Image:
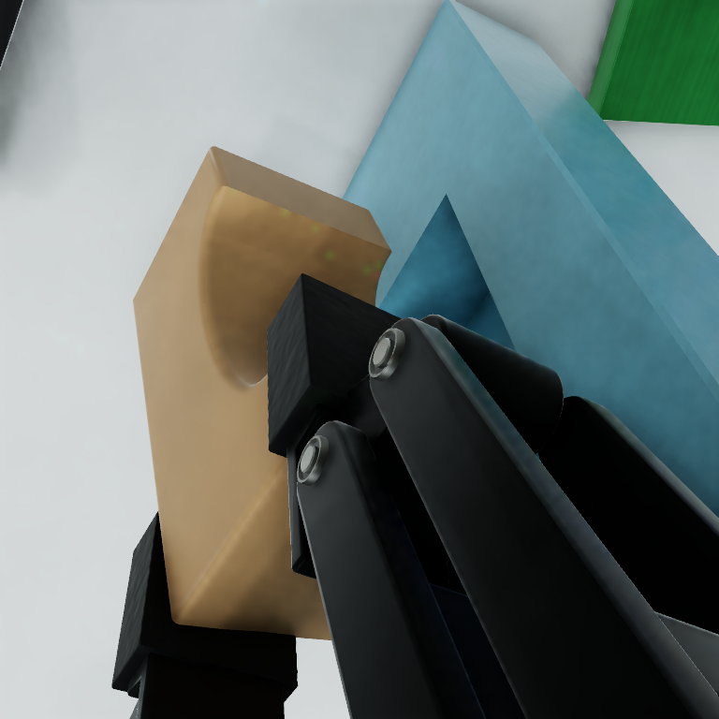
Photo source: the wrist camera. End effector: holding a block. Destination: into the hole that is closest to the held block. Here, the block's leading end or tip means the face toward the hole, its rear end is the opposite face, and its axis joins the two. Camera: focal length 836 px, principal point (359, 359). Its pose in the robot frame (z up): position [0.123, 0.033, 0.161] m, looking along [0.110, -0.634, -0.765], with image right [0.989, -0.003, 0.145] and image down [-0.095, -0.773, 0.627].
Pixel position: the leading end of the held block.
(378, 401)
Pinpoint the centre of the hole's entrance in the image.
(439, 385)
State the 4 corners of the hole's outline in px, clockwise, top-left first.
(446, 193), (570, 473), (431, 632), (362, 334)
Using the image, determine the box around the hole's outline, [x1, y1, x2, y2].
[362, 193, 570, 632]
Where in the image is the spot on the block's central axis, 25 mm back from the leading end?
(218, 358)
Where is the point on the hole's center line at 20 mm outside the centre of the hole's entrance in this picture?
(310, 348)
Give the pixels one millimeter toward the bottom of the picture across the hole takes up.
7.1
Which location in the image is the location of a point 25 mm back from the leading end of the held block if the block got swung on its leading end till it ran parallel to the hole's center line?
(209, 356)
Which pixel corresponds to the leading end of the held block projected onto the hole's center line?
(397, 373)
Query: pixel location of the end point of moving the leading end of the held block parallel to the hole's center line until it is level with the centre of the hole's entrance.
(420, 413)
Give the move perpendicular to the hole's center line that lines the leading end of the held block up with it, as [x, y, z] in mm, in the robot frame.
[2.5, 5.2, 0.3]
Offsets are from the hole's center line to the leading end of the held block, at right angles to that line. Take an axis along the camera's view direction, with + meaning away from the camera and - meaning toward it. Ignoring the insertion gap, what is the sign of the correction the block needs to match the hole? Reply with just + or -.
-
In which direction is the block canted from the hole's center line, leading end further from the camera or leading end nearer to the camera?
Further
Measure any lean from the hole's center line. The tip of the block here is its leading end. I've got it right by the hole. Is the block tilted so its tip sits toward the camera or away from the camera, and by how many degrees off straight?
Tip away from the camera, 9°
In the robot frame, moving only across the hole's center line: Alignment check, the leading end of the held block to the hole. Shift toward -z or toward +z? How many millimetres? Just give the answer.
+z, 0.3 mm
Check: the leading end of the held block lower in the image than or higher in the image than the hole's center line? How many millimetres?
Lower, 4.5 mm
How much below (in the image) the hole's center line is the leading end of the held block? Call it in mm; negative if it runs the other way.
+4.5
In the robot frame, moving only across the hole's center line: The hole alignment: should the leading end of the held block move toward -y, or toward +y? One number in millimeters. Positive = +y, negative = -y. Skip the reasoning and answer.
+5.2
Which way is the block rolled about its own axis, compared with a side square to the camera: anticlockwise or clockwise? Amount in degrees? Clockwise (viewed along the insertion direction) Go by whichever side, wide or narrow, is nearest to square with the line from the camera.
Clockwise, 35°
